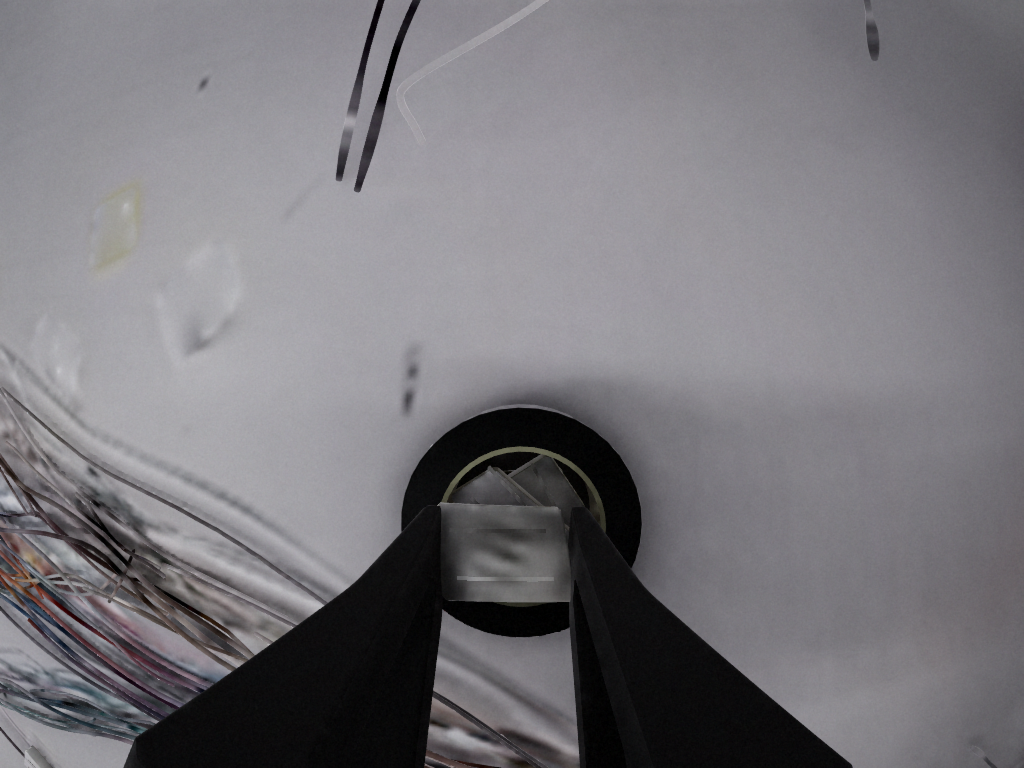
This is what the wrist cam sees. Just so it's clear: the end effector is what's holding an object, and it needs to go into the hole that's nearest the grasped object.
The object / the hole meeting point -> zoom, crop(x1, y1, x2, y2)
crop(340, 380, 670, 710)
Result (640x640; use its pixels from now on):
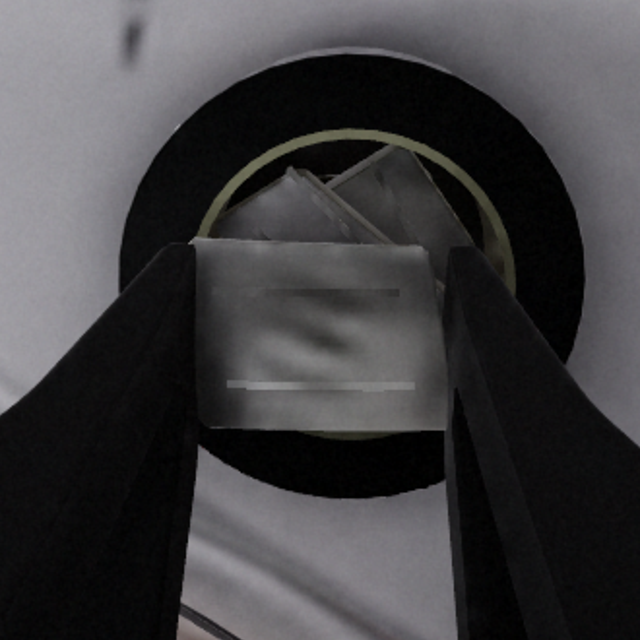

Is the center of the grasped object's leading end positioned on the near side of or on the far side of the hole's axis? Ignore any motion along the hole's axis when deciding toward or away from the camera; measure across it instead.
Far side

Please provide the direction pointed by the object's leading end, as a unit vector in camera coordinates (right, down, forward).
[0.03, 0.23, 0.97]

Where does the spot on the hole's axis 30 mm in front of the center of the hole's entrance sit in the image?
[351, 380]

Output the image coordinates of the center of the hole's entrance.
[351, 291]

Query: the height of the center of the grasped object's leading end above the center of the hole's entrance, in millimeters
7.7 mm

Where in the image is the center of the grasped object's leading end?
[323, 329]

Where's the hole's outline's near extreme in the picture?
[359, 138]

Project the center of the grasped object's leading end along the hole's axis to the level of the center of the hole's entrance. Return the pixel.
[325, 310]

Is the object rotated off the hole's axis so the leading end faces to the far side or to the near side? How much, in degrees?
Far side, 13 degrees

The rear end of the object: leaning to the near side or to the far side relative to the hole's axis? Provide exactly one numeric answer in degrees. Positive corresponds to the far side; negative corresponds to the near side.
-13

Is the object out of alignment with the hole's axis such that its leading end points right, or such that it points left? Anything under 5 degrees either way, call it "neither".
neither

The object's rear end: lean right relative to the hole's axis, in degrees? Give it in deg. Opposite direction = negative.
-1

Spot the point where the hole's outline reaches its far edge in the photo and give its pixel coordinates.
[344, 432]

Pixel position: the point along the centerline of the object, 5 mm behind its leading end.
[322, 333]
